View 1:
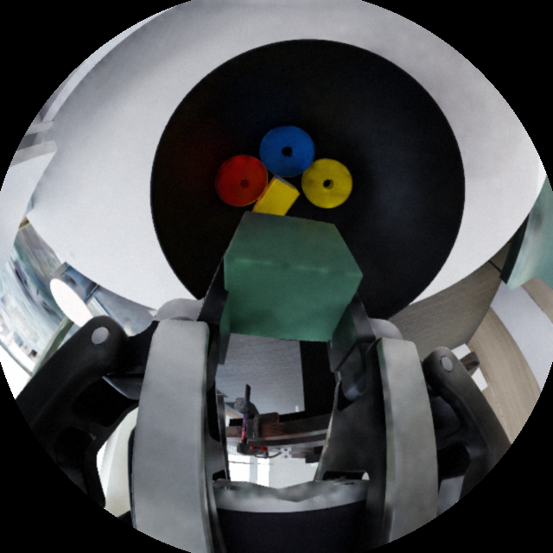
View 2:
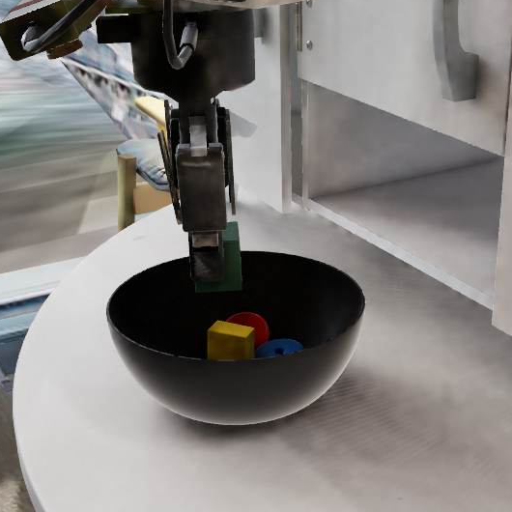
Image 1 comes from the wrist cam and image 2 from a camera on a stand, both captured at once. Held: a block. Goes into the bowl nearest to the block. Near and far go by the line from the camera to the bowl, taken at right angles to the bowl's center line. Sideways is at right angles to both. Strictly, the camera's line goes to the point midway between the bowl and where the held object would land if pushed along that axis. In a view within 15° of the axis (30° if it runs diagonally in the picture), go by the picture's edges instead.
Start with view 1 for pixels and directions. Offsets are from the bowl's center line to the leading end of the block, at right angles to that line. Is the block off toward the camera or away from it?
away

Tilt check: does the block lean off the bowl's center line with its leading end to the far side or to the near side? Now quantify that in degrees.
0 degrees
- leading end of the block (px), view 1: (284, 249)
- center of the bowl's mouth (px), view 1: (330, 226)
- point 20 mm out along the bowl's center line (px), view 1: (342, 247)
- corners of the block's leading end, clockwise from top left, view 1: (245, 210), (334, 223), (316, 281), (241, 272)
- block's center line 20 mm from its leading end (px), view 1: (286, 276)
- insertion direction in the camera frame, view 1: [0.00, -0.59, 0.81]
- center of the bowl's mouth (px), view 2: (237, 299)
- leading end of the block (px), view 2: (218, 280)
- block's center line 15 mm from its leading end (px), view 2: (217, 260)
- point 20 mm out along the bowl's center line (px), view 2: (236, 272)
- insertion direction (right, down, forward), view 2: [-0.01, 0.90, 0.43]
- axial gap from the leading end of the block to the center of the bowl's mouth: 5.8 mm
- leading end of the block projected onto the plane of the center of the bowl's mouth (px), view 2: (218, 288)
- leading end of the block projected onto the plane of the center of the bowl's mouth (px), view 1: (284, 243)
